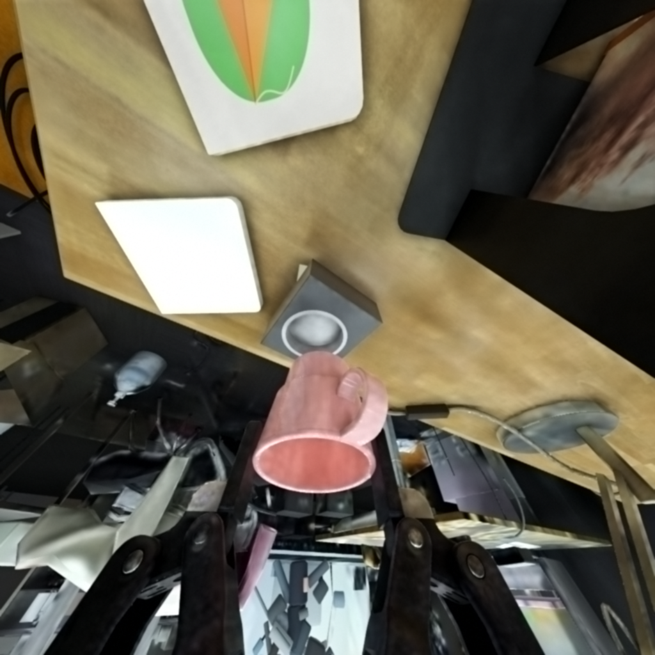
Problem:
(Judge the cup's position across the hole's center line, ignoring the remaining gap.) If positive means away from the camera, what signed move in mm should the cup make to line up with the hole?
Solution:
-6.5 mm
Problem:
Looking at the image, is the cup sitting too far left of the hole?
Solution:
No
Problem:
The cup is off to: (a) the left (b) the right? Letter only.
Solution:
b
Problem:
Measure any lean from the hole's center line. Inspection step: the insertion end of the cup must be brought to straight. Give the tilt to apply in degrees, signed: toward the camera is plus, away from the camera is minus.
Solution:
6.4°
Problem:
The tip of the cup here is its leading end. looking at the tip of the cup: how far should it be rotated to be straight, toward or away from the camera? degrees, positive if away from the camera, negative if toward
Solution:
-6.4°
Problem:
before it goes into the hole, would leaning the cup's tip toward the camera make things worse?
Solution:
no
